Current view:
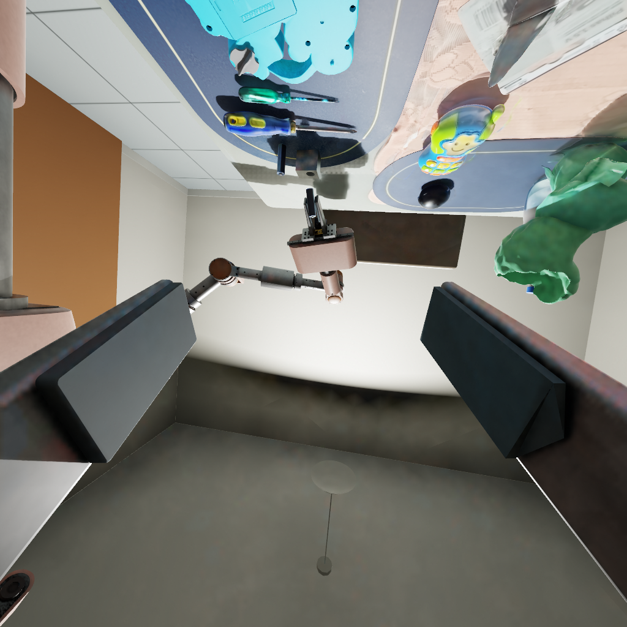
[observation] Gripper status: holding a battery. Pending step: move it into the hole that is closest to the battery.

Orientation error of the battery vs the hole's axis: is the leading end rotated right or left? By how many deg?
Left, 12°
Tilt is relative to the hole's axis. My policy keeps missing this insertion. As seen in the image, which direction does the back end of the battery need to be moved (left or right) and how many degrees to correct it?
Left, 12 degrees
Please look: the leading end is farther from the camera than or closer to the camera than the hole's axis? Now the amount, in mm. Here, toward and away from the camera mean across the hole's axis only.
Hard to tell from this view: somewhere between 7 mm closer and 9 mm farther. I'd look again from closer, or from another side.
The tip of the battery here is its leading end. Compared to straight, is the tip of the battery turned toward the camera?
Yes
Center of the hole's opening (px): [310, 174]
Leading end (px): [309, 189]
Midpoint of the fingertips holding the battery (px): [311, 199]
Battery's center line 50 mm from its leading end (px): [312, 217]
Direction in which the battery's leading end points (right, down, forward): [-0.11, -0.98, -0.19]
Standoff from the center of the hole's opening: 26 mm
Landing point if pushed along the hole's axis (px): [310, 174]
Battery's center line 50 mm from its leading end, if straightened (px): [307, 216]
